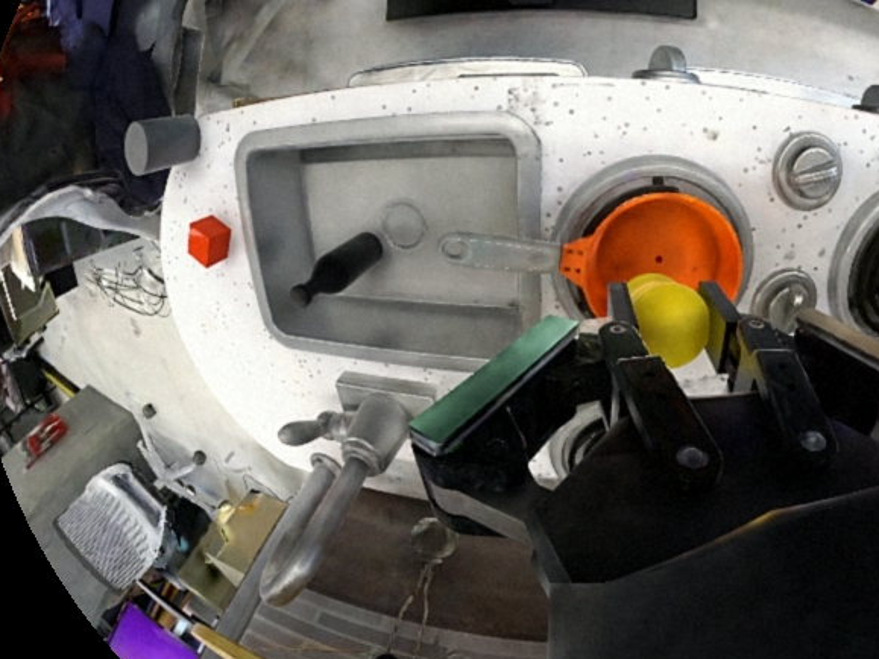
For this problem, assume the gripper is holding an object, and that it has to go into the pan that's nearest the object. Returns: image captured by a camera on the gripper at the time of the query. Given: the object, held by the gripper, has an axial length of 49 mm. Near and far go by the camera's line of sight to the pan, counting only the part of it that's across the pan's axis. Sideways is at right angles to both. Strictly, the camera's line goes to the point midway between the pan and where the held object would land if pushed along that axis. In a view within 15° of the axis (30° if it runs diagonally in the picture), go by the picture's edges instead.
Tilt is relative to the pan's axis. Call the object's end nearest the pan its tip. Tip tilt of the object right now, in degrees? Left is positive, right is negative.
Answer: +8°
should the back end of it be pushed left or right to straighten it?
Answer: left
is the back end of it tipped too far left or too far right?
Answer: right
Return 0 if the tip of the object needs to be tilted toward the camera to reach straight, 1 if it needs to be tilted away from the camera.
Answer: 0
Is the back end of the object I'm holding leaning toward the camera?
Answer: Yes.
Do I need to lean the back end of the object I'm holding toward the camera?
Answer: No.
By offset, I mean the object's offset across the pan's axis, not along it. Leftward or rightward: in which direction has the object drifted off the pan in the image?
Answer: Leftward
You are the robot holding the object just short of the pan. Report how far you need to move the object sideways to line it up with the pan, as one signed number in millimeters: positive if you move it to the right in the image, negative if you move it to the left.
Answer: +12.6 mm
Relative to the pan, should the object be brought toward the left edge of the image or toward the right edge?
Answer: It should be brought toward the right edge.
